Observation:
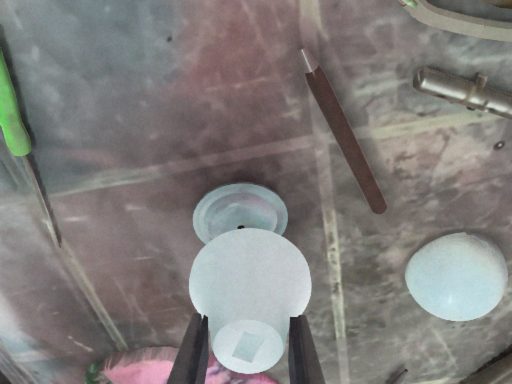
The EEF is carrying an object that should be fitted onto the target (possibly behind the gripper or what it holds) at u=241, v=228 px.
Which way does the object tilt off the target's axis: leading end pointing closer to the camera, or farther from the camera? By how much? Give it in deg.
14° farther
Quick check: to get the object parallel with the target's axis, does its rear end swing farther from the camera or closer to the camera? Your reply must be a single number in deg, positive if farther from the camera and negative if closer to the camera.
14
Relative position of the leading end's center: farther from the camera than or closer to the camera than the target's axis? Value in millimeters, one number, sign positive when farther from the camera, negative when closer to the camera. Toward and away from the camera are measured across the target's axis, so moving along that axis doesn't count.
7.6
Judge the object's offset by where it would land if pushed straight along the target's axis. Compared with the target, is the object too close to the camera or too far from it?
Too far
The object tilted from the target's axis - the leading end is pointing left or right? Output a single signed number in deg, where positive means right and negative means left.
4
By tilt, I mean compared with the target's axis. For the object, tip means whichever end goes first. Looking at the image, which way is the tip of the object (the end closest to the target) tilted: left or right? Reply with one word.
right
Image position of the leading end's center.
[250, 278]
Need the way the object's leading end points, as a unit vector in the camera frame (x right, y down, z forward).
[0.01, -0.42, 0.91]
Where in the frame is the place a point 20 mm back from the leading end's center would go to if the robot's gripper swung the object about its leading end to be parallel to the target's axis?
[253, 312]
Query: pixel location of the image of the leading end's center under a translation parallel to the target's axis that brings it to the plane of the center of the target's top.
[247, 238]
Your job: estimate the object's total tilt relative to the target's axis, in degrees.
14
